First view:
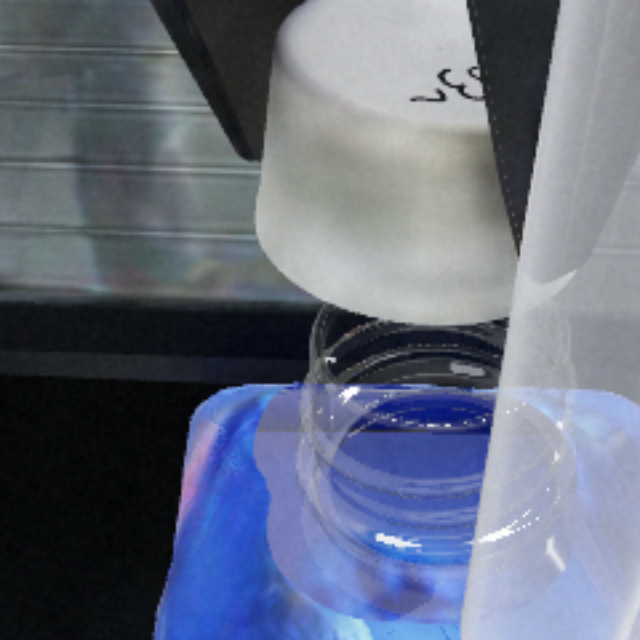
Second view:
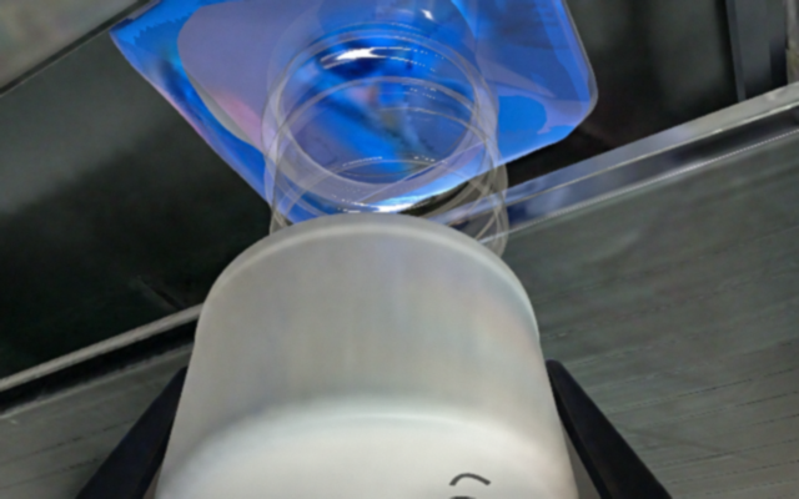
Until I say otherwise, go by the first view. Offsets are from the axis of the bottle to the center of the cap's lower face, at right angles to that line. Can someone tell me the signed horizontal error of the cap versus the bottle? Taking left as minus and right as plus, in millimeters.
-2.6 mm
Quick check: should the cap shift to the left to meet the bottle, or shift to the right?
It should shift to the right.
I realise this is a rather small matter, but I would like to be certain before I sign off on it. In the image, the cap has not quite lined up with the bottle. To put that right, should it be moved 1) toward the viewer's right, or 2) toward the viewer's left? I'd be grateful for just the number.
1
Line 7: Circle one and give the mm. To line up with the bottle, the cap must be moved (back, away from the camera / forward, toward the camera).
Forward, toward the camera, 1.4 mm
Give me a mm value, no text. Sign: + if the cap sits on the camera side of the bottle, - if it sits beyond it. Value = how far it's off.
-1.4
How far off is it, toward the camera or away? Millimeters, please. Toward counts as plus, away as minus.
-1.4 mm
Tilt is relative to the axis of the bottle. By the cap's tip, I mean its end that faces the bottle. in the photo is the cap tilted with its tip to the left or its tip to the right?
left
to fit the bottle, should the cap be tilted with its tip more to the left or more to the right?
right
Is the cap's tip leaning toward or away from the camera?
It's leaning toward the camera.
